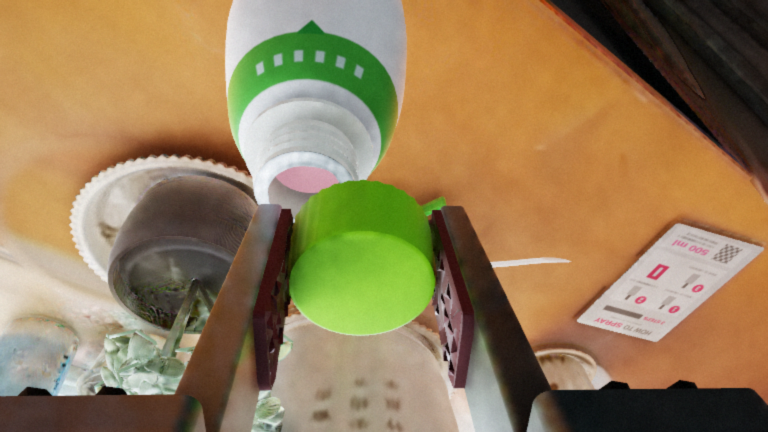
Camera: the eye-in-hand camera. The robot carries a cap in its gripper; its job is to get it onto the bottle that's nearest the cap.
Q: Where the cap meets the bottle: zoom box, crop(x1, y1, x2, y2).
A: crop(100, 82, 450, 432)
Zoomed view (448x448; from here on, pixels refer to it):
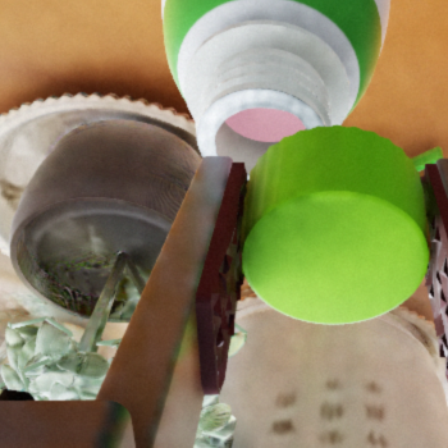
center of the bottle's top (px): (262, 142)
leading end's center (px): (334, 198)
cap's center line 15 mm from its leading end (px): (335, 258)
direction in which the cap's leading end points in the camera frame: [-0.05, -0.61, 0.79]
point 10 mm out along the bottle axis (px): (259, 177)
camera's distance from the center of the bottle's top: 13.5 cm
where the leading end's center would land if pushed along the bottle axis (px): (333, 142)
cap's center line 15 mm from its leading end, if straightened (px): (335, 264)

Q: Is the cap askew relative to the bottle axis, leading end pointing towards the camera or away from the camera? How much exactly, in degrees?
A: away, 5°

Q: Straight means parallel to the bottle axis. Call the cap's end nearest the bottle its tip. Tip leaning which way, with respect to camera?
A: Away from the camera.

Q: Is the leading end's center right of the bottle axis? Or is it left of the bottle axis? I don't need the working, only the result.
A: right
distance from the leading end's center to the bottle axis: 14 mm
